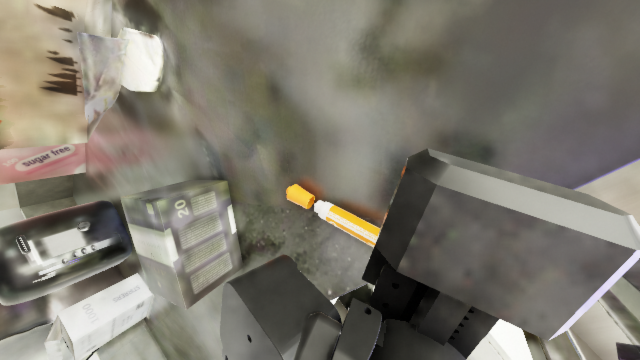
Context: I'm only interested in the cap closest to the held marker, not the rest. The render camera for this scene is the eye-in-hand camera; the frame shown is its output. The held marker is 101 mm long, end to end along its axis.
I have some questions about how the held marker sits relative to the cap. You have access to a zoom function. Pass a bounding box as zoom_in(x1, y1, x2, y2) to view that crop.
zoom_in(280, 150, 380, 250)
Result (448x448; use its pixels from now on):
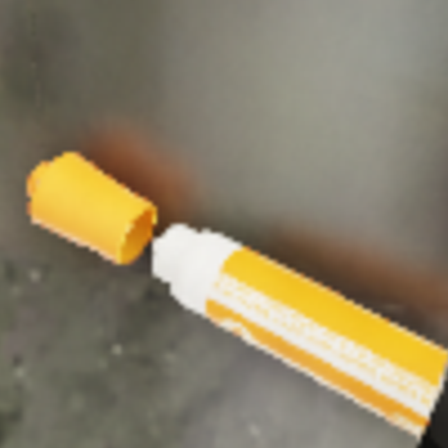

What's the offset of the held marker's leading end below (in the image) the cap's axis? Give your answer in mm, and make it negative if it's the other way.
0

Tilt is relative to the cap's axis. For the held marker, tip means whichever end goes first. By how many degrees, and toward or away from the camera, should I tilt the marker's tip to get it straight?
6 degrees, toward the camera.

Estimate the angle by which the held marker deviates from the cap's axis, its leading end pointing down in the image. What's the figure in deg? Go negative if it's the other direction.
1
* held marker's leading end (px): [154, 242]
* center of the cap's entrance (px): [137, 235]
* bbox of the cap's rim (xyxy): [119, 208, 154, 261]
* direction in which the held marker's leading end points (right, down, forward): [-0.81, -0.38, 0.45]
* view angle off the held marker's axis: 65°
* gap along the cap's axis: 4 mm
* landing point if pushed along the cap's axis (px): [138, 233]
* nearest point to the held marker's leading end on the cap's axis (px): [153, 243]
